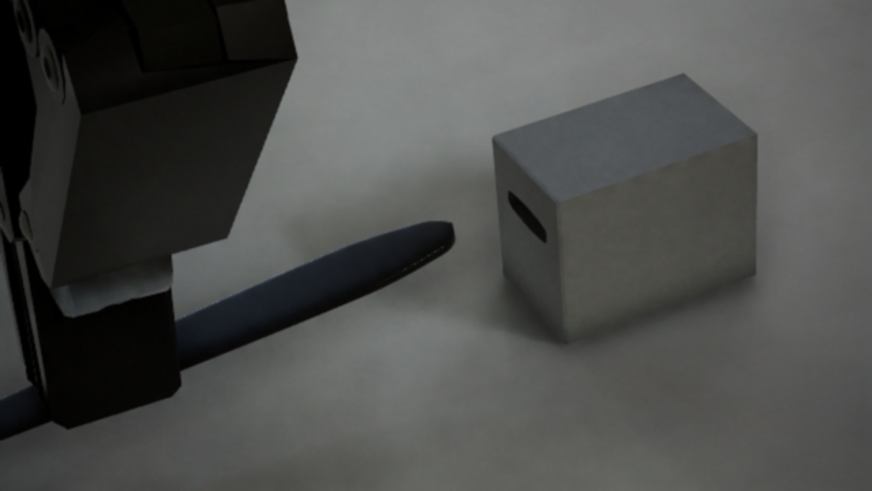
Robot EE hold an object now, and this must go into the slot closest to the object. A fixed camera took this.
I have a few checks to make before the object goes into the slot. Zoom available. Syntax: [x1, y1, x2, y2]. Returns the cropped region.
[190, 30, 590, 430]
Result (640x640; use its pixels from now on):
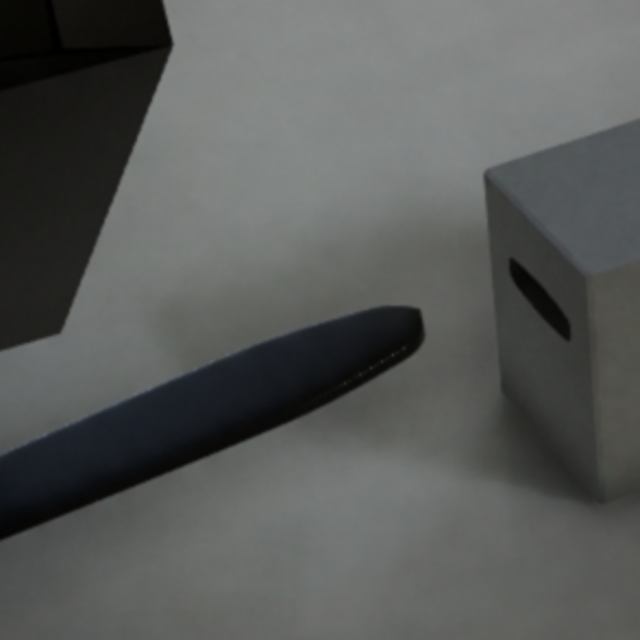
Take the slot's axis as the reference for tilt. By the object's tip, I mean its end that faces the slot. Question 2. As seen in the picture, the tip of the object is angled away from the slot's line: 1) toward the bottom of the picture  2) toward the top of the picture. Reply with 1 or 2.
2
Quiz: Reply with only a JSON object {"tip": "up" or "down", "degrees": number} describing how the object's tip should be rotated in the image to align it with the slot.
{"tip": "down", "degrees": 4}
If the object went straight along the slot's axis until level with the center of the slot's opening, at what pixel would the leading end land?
(535, 280)
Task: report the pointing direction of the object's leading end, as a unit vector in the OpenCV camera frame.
[0.89, -0.38, 0.26]
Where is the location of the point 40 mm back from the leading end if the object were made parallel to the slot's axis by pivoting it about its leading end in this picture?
(71, 439)
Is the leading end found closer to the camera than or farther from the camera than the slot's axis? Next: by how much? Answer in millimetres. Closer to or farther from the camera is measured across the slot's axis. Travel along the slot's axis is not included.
Closer, 1 mm
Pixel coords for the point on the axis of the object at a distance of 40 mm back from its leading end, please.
(78, 466)
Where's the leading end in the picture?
(422, 319)
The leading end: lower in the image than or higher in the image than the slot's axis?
Higher
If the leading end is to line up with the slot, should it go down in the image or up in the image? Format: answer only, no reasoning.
Down
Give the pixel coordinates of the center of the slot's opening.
(539, 299)
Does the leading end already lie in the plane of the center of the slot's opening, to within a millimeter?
No
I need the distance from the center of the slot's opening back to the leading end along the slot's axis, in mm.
14 mm
